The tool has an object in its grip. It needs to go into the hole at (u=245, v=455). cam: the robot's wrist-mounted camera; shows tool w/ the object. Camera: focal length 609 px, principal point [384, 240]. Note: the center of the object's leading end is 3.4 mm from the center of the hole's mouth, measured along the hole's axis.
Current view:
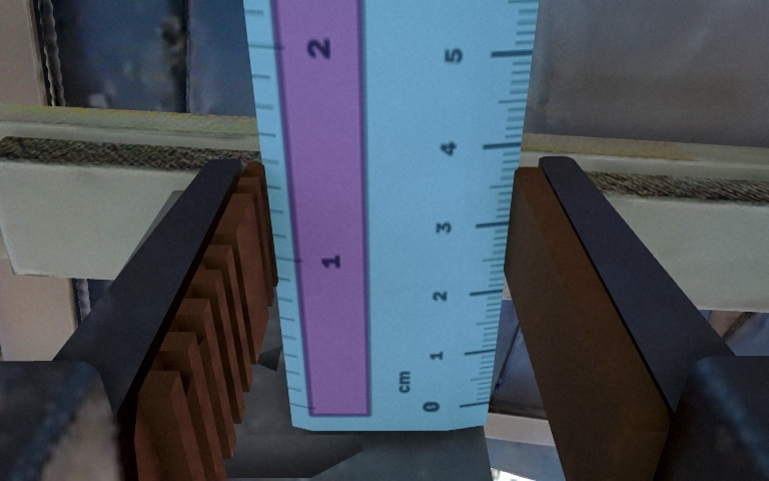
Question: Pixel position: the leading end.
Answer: [389, 425]

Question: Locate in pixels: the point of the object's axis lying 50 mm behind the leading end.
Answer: [390, 100]

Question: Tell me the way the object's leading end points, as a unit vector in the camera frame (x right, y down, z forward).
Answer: [0.00, 0.85, 0.52]

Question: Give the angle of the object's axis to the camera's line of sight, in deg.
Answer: 41.5°

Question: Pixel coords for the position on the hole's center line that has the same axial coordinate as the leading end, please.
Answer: [242, 440]

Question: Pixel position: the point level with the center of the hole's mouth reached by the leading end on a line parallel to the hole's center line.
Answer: [389, 441]

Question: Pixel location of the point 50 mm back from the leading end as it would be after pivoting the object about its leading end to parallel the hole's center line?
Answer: [389, 100]

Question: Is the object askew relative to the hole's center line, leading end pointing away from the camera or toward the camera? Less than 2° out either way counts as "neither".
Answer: neither
